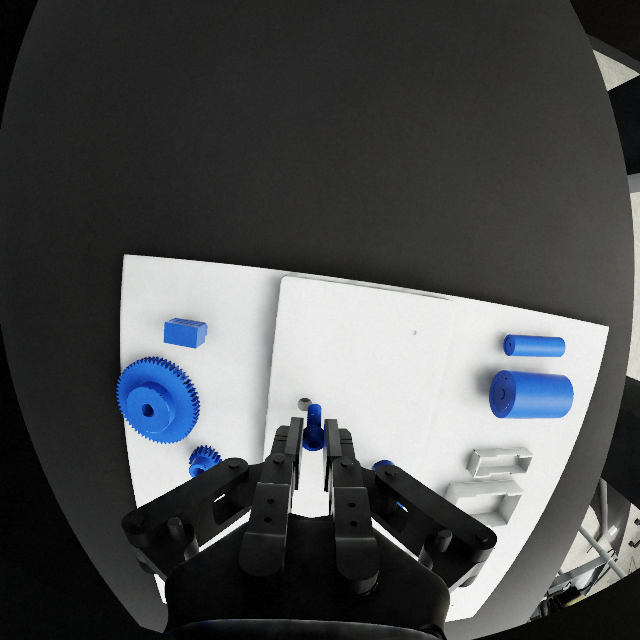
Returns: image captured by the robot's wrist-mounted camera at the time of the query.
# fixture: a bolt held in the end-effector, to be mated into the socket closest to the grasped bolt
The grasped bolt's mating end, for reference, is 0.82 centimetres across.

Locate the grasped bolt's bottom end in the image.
(314, 408)

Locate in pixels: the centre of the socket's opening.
(304, 404)

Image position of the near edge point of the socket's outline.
(305, 397)

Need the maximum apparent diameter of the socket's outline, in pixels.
15 px

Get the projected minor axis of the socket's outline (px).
13 px

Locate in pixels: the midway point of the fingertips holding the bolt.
(313, 439)

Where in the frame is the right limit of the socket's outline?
(312, 404)

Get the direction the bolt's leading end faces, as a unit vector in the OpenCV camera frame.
[0.02, -0.47, 0.88]

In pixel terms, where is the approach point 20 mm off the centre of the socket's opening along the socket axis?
(303, 419)

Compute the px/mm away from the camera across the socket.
1.5

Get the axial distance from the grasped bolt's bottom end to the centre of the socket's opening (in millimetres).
4.7 mm

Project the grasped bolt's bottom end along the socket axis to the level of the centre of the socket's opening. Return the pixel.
(314, 405)

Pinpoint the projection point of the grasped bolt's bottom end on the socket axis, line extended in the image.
(304, 407)

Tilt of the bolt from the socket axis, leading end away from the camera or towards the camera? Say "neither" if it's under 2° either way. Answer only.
Towards

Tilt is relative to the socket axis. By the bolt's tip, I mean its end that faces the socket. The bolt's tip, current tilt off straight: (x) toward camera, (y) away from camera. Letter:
x

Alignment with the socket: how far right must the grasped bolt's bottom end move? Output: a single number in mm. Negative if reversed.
-6.0

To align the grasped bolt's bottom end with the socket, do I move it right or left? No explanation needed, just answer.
Left
